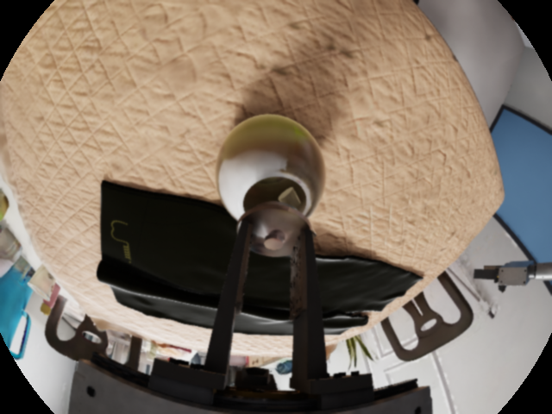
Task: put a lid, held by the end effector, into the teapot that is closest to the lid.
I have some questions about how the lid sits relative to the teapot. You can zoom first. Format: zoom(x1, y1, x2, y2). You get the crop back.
zoom(200, 150, 310, 260)
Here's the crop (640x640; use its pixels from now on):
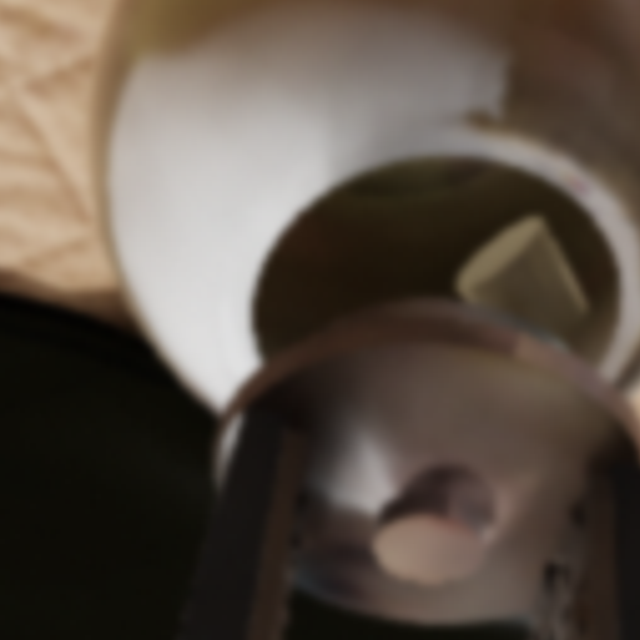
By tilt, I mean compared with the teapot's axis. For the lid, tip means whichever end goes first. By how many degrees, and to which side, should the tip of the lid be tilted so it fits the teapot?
8° to the left
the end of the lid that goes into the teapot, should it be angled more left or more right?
left
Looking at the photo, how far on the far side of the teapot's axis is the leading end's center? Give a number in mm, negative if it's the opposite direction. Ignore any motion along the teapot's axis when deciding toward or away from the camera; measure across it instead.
+10.3
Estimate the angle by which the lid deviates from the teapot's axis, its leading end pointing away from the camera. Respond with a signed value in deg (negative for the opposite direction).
-4
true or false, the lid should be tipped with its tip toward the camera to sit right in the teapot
false
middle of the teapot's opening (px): [438, 319]
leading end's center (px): [436, 422]
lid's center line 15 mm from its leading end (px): [429, 530]
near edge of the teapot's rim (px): [416, 156]
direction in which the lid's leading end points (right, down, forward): [0.04, -0.67, 0.74]
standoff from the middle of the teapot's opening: 4.6 mm
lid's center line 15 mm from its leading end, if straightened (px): [450, 522]
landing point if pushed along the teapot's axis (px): [433, 394]
